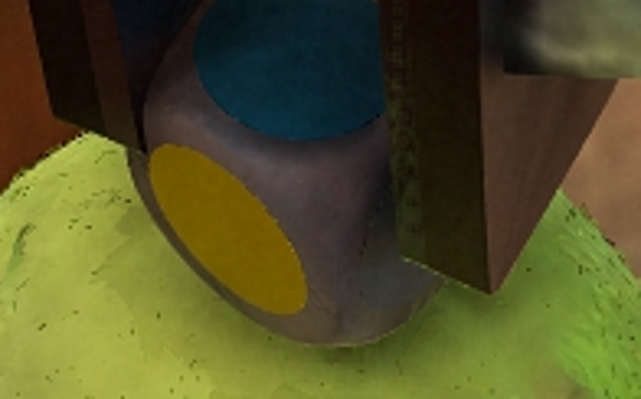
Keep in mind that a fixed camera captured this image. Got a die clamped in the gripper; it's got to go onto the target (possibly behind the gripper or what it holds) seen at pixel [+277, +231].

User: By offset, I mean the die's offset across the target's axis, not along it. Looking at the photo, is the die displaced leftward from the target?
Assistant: No
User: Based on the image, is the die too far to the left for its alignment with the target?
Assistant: No
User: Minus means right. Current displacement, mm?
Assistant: -3.5 mm
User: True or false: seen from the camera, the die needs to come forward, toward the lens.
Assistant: False
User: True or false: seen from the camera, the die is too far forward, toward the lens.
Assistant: True
